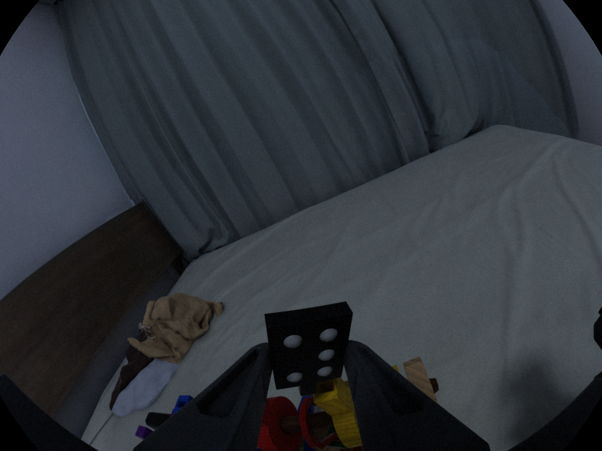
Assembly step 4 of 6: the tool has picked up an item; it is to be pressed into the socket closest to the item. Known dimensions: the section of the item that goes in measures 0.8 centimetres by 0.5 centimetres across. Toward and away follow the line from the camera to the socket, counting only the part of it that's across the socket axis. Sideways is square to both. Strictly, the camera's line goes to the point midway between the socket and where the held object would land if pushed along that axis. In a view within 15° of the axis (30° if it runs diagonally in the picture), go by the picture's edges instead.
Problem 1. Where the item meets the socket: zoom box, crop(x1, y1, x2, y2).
crop(240, 320, 370, 450)
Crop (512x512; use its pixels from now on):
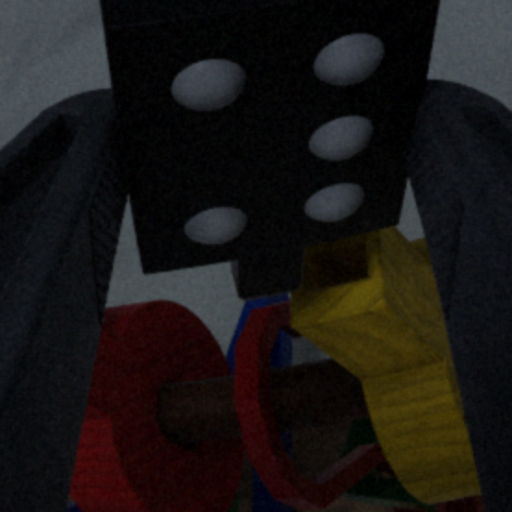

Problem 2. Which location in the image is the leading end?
(265, 288)

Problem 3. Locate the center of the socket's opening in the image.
(334, 264)

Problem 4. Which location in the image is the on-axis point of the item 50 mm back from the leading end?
(270, 31)

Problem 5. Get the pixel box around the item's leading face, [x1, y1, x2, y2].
[235, 270, 296, 306]

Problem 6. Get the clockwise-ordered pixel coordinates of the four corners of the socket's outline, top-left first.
(301, 252), (365, 235), (368, 276), (302, 292)

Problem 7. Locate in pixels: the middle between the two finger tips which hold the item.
(268, 134)

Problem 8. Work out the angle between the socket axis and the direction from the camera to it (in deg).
35.7°

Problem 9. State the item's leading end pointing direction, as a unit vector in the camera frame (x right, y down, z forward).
[0.01, 0.93, 0.36]

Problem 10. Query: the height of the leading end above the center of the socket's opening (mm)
14.0 mm

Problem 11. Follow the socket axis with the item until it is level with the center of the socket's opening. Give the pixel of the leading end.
(311, 326)

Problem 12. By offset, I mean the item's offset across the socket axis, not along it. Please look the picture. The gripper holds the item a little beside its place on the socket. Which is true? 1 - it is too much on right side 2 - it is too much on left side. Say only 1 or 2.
2

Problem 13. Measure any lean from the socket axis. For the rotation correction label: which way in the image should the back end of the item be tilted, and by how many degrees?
Left, 21.8°

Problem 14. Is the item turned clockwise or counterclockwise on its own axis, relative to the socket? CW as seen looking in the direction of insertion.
Counterclockwise

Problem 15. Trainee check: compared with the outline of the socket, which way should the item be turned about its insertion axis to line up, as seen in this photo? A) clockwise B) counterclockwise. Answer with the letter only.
A

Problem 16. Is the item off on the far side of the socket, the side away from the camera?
No

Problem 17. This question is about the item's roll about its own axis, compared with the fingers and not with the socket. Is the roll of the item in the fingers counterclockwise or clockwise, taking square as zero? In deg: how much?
Counterclockwise, 13.3°
